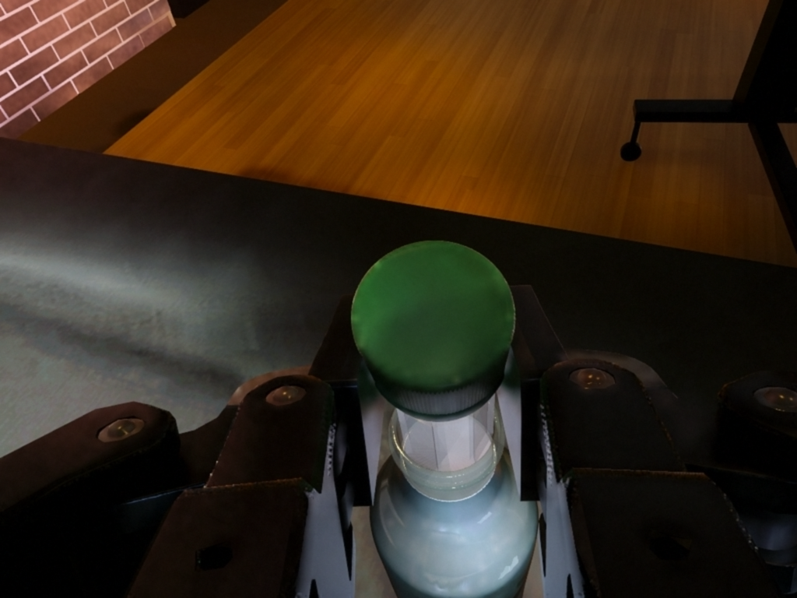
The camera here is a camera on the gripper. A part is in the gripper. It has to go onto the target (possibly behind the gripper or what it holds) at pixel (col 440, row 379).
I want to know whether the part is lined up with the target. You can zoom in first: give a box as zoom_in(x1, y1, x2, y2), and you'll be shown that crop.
zoom_in(290, 180, 600, 490)
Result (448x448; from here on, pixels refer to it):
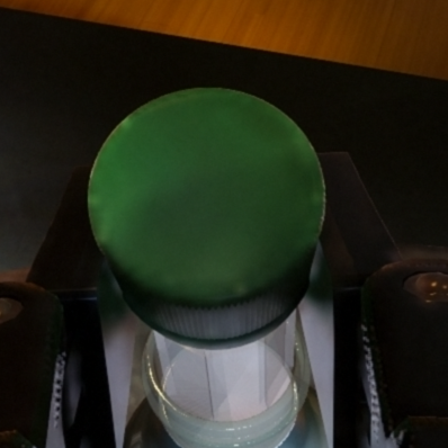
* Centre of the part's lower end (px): [213, 254]
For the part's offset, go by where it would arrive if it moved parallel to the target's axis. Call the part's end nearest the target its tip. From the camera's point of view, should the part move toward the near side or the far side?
Toward the near side.
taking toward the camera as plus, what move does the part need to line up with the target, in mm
+1.7 mm
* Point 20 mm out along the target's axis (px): [209, 194]
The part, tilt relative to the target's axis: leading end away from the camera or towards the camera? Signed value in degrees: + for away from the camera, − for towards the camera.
17
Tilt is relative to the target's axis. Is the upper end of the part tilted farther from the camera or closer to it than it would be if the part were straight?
closer
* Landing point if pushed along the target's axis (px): [215, 278]
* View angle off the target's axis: 33°
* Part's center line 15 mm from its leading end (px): [208, 213]
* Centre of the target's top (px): [217, 289]
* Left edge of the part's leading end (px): [118, 262]
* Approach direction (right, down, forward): [0.10, 0.65, 0.75]
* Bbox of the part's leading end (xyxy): [118, 167, 310, 350]
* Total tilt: 17°
